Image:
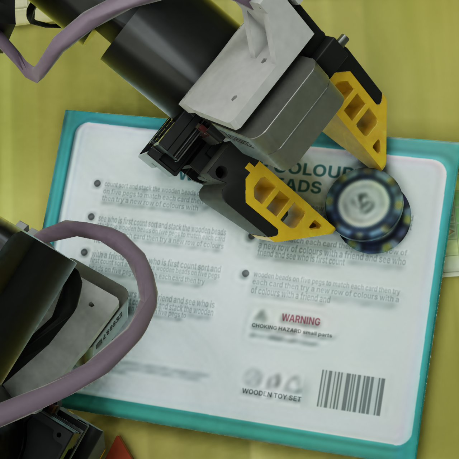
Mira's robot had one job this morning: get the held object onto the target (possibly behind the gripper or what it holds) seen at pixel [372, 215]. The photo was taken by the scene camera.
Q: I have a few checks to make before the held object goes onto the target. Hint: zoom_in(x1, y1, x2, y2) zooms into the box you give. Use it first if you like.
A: zoom_in(270, 110, 450, 290)
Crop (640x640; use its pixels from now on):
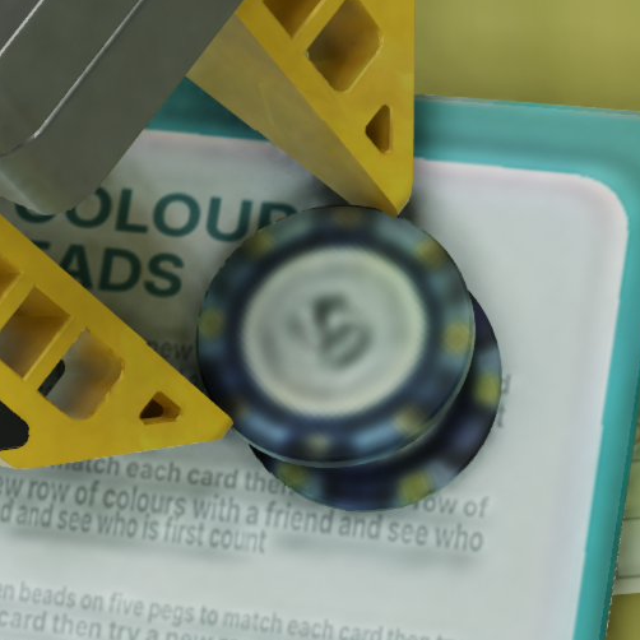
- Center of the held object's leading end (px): (335, 339)
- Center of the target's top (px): (365, 376)
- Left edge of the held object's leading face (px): (199, 349)
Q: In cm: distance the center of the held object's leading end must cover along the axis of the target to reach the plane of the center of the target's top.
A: Unclear from nearly end-on: probably 0 to 4.4 cm. A look from the side would help.
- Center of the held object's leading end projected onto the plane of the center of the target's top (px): (337, 357)
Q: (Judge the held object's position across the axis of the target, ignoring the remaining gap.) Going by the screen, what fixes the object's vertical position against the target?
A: Bring it lower
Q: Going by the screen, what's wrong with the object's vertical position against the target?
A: It's high
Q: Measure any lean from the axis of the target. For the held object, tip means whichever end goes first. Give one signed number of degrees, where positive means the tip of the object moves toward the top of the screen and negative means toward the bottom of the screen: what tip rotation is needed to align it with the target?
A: 11.7
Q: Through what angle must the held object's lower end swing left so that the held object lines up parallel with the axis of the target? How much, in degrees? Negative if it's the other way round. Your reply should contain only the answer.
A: 7.5
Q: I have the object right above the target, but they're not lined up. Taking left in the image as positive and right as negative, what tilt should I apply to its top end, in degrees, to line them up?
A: -7.5°
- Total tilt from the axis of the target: 14.0°
